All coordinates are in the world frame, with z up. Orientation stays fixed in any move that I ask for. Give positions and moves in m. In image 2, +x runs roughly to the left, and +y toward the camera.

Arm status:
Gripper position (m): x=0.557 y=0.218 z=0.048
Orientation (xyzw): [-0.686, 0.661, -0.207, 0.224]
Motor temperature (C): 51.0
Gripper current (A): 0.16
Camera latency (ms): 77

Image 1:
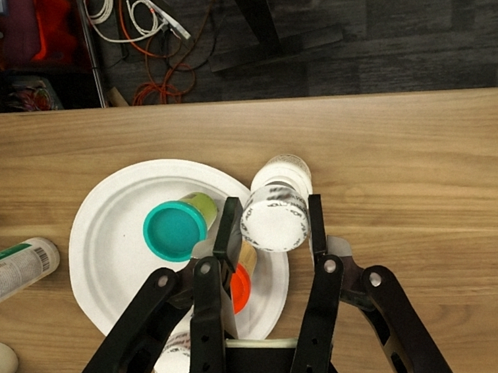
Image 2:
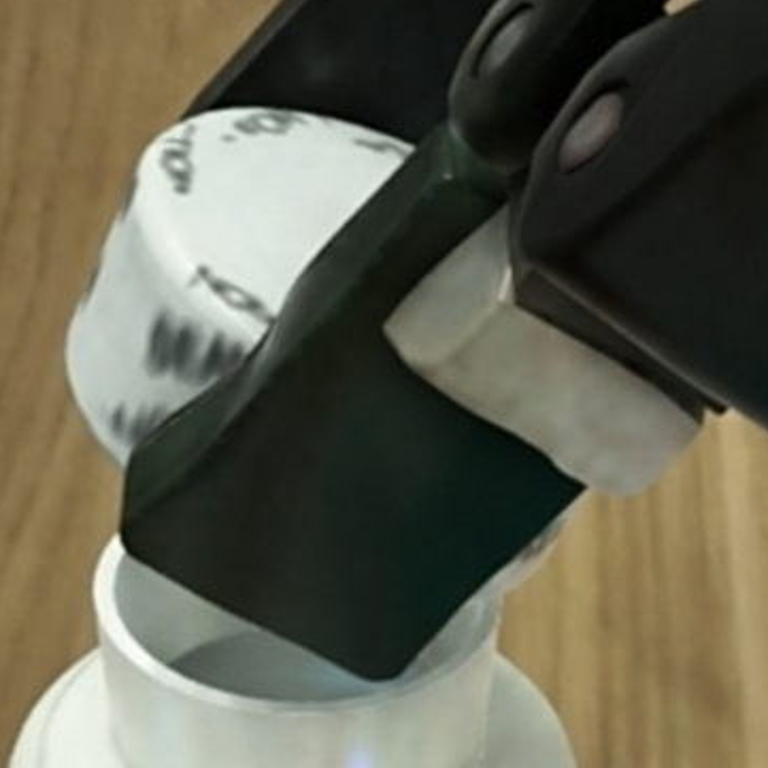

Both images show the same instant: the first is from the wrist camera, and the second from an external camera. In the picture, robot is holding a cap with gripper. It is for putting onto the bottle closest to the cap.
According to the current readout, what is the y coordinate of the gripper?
0.218 m
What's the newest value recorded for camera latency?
77 ms
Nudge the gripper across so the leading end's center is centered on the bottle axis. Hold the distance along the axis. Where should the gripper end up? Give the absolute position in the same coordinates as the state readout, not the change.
x=0.558 y=0.218 z=0.048
